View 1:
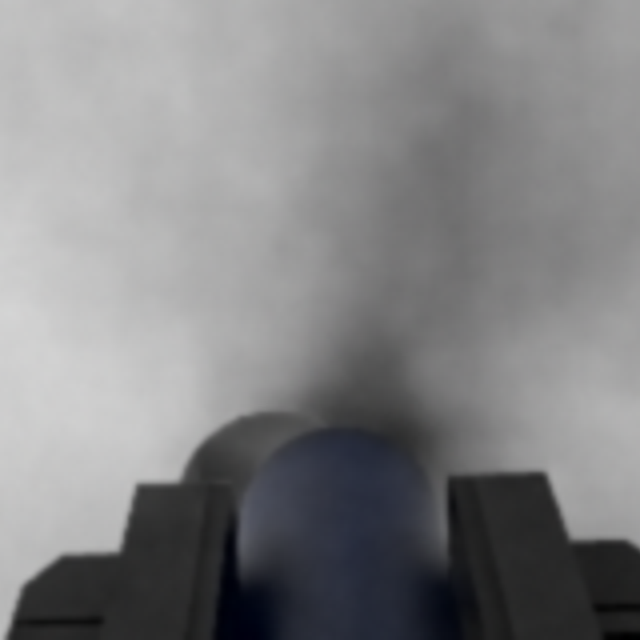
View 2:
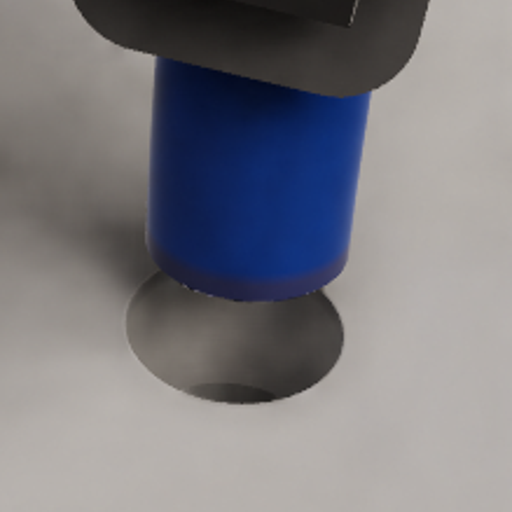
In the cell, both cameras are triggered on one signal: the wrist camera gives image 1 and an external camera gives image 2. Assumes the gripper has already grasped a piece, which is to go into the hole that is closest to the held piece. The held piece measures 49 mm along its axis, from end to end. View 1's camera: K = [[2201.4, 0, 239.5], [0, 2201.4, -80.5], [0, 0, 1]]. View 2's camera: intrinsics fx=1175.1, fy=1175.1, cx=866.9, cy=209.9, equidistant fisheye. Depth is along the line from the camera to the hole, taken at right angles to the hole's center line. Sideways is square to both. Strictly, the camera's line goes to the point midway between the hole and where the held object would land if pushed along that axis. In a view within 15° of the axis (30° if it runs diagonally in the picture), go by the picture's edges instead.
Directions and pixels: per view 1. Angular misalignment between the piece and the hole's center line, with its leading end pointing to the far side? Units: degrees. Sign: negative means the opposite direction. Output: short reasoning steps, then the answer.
Leading end at [340, 524]
20 mm back along its center line: [345, 612]
If it were straight, that would be at [323, 620]
The difference has a component of 13.0 px to the near side
At about 13.57 px/mm, that's 13.0 / 13.57 = 1.0 mm
Its rear end leans asin(1.0 / 20) = 3° that way, so its leading end points to the far side
Answer: 3
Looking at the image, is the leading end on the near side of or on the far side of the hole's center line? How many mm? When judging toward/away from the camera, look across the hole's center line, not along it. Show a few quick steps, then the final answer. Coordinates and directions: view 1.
View 1: leading end at [340, 524], hole at [278, 512]
View 2: leading end at [247, 246], hole at [234, 323]
Let g be the gap along the axis, d the offset away from view 1's camera, and s the offset to the right in view 1
s ≈ 5.1 mm
In view 1 it looks -0.4 mm out along the axis: 0.34 g + 0.94 d - 0.04 s = -0.4
In view 2 it looks 5.9 mm out along the axis: 0.77 g - 0.23 d + 0.59 s = 5.9
Solving: g = 3.3 mm, d = -1.4 mm
Answer: 1.4 mm to the near side
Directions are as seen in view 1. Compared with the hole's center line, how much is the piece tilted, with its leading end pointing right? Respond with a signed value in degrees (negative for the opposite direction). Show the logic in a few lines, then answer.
Leading end at [340, 524]
20 mm back along its center line: [345, 612]
If it were straight, that would be at [323, 620]
The difference has a component of 19.2 px right
At about 14.11 px/mm, that's 19.2 / 14.11 = 1.4 mm
Its rear end leans asin(1.4 / 20) = 4° that way, so its leading end points left
Answer: -4
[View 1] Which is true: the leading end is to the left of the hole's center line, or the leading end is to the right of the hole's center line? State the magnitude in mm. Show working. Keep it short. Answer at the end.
Leading end at [340, 524], hole at [278, 512]
Gap along the axis ≈ 3.3 mm
Pushed straight in, it lands at [343, 510]
Its miss has a component of 62.7 px right
Scale that way ≈ 12.25 px/mm
Offset = 62.7 / 12.25 = 5.1 mm
Answer: 5.1 mm right
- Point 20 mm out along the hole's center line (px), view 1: [254, 605]
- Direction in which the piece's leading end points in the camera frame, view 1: [0.03, -0.04, 1.00]
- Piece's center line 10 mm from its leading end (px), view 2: [257, 128]
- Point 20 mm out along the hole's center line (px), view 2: [258, 87]
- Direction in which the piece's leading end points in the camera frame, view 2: [-0.31, 0.86, 0.39]
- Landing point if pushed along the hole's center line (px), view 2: [244, 280]
